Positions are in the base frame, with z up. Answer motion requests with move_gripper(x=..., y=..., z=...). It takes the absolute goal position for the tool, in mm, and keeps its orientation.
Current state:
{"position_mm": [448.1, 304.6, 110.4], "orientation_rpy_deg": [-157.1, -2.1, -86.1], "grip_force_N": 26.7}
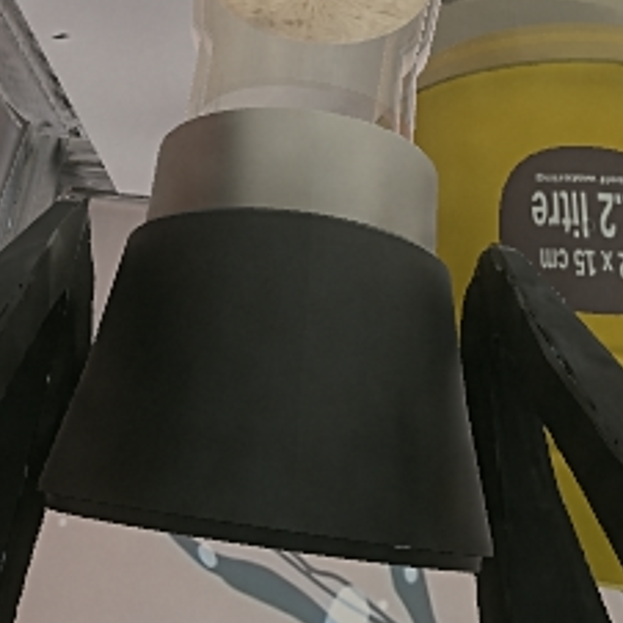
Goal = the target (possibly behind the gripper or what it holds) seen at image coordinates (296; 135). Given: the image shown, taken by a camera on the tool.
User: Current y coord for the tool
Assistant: 304.6 mm
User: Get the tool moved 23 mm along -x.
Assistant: move_gripper(x=425.1, y=304.6, z=110.4)
